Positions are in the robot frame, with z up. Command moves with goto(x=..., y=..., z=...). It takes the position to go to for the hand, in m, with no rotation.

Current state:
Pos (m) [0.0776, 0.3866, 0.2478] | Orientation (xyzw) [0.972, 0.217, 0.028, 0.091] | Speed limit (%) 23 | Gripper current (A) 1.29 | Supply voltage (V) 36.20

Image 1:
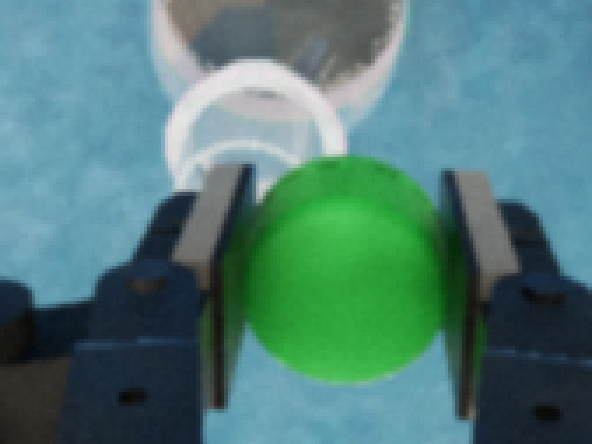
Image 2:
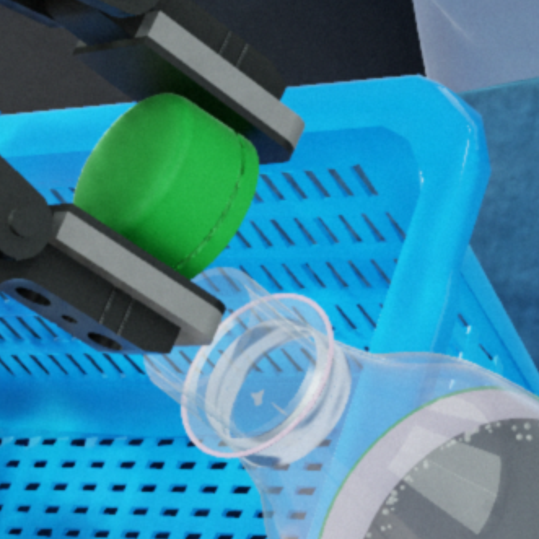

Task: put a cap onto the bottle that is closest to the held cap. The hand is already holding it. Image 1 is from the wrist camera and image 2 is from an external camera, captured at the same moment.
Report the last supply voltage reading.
36.20 V
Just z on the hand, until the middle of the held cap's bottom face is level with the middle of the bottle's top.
goto(x=0.0776, y=0.3866, z=0.2365)
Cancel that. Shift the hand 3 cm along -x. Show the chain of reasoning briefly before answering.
Now at [0.0776, 0.3866, 0.2478]
Move by [-0.0300, 0.0000, 0.0000]
x: 0.0776 - 0.0300 = 0.0476
y: 0.3866 + 0.0000 = 0.3866
z: 0.2478 + 0.0000 = 0.2478
Answer: goto(x=0.0476, y=0.3866, z=0.2478)
